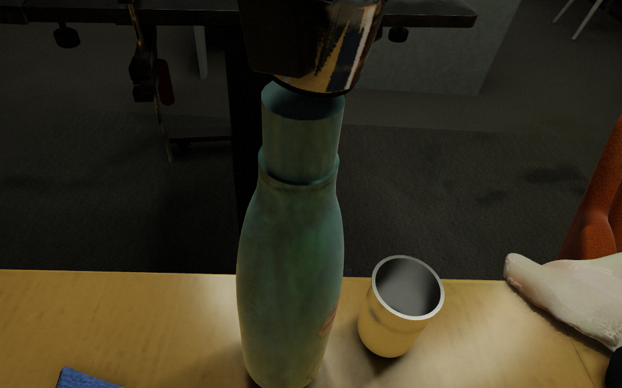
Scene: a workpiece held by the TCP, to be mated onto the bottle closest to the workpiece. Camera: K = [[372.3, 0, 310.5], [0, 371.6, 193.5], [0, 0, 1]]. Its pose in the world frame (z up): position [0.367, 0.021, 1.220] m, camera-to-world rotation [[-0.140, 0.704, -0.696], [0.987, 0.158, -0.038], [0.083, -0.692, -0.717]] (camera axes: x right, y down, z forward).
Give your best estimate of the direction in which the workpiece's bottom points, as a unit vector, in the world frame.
[-0.07, -0.13, -0.99]
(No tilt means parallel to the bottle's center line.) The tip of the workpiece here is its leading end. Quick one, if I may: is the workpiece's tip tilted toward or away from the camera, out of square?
Away
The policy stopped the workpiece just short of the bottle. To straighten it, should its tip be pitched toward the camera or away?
Its tip should be pitched toward the camera.
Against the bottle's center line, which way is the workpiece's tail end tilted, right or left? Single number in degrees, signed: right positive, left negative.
7
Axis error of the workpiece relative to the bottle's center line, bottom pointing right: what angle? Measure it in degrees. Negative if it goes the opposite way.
-7
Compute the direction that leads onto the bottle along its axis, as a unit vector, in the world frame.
[0.00, 0.00, -1.00]
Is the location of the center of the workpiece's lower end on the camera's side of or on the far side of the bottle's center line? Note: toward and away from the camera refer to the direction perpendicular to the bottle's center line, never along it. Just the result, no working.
far side
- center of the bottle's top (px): x=303, y=95
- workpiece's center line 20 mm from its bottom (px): x=321, y=13
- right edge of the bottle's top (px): x=345, y=99
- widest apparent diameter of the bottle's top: 84 px
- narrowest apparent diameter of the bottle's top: 45 px
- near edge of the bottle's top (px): x=301, y=120
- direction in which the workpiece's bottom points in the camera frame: [-0.21, 0.61, 0.76]
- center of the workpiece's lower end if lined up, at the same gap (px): x=305, y=69
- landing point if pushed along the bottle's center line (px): x=307, y=92
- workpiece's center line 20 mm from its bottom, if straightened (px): x=314, y=9
